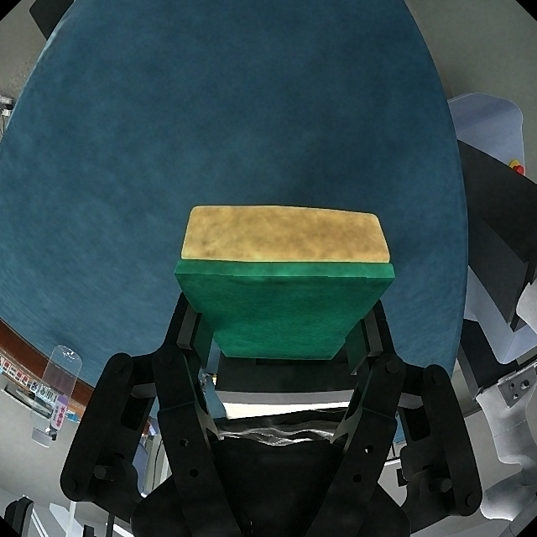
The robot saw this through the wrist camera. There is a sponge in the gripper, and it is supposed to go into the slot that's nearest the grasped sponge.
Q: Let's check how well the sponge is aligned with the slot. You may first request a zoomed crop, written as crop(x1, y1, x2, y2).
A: crop(190, 130, 490, 430)
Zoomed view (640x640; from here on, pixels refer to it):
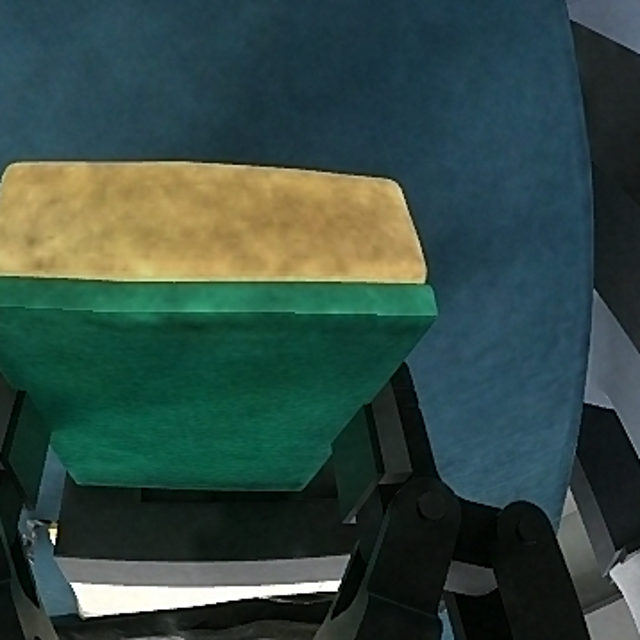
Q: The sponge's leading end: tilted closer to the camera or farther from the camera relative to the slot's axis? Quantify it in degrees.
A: 16 degrees farther
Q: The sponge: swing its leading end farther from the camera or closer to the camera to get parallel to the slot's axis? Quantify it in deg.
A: 16 degrees closer
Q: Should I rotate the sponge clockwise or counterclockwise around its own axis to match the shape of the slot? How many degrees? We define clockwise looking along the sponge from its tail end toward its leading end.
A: 1 degree counterclockwise
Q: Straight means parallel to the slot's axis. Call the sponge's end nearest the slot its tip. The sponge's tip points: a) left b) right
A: a
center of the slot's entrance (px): (252, 457)
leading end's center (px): (189, 449)
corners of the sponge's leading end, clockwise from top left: (84, 405), (297, 411), (301, 492), (74, 485)
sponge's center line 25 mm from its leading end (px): (190, 421)
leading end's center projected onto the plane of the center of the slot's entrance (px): (189, 458)
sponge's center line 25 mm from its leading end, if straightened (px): (189, 398)
